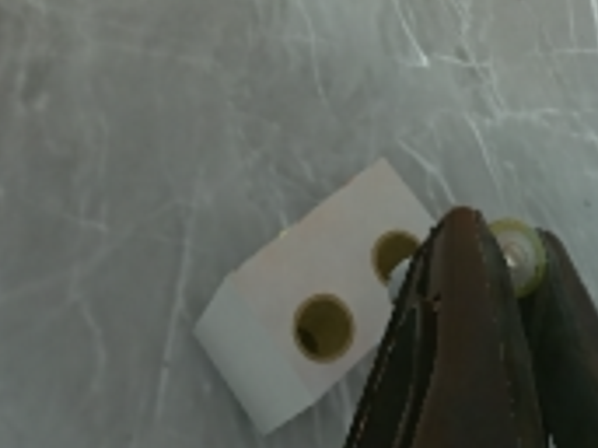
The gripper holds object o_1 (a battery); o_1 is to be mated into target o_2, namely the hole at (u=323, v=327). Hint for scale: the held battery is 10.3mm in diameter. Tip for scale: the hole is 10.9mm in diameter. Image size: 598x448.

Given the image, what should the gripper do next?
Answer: Swing the battery's back end 8° toward the top of the picture, pivoting on its leading end. Shift the battery 0.81 cm to the left. Then slide it straight in.
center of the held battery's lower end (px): (414, 290)
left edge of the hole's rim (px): (297, 325)
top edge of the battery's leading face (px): (416, 259)
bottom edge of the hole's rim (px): (322, 357)
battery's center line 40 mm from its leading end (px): (503, 260)
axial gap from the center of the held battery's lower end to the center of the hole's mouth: 3.31 cm
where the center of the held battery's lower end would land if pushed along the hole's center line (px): (362, 331)
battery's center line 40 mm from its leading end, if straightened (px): (505, 218)
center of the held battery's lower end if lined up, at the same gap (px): (370, 285)
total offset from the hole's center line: 0.81 cm
